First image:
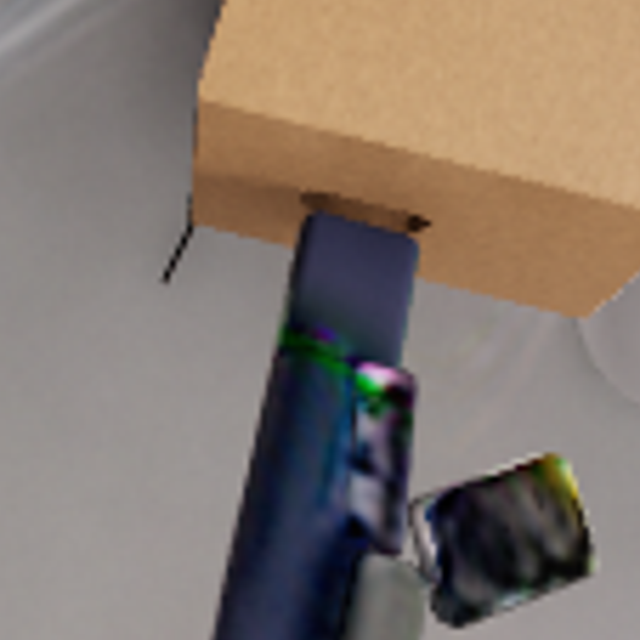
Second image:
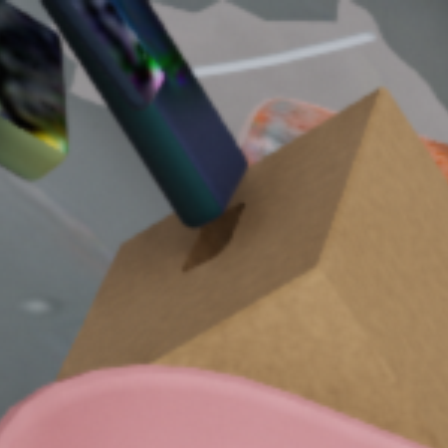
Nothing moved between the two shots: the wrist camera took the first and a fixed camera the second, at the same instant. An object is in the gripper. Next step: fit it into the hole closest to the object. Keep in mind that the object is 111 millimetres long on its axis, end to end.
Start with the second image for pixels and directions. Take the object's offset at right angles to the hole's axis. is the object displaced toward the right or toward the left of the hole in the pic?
toward the right
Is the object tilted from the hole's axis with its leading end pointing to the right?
no
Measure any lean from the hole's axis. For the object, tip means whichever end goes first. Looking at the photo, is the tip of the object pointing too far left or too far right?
It's pointing too far left.
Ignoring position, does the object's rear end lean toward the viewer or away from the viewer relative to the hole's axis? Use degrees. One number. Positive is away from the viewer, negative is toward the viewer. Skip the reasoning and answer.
-1
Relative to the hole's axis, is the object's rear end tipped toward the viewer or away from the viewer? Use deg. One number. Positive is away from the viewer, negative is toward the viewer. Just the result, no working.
-1
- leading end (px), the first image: (362, 226)
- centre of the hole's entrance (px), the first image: (365, 213)
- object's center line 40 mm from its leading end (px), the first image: (283, 605)
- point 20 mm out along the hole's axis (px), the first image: (330, 380)
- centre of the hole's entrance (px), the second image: (213, 238)
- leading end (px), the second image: (221, 202)
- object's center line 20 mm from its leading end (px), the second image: (129, 54)
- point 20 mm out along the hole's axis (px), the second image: (113, 95)
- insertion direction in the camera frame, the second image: [0.56, 0.74, 0.37]
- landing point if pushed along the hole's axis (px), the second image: (236, 223)
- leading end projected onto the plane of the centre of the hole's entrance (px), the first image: (367, 203)
